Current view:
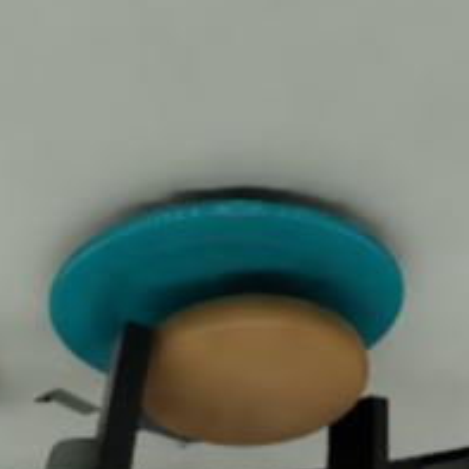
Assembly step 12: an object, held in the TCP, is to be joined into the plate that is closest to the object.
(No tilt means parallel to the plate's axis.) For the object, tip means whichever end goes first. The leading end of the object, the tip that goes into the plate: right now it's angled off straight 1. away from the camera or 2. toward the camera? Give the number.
1

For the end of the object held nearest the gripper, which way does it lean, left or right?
left

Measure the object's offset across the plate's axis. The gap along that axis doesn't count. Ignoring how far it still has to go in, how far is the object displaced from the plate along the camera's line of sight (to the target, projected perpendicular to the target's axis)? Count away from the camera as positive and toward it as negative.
+7 mm

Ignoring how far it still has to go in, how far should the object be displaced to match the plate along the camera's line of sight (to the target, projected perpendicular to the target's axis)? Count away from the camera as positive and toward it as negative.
-7 mm

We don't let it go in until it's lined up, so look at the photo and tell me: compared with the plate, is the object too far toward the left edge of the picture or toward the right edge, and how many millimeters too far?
Toward the right edge, 6 mm

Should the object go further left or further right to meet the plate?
left

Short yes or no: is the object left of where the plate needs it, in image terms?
No
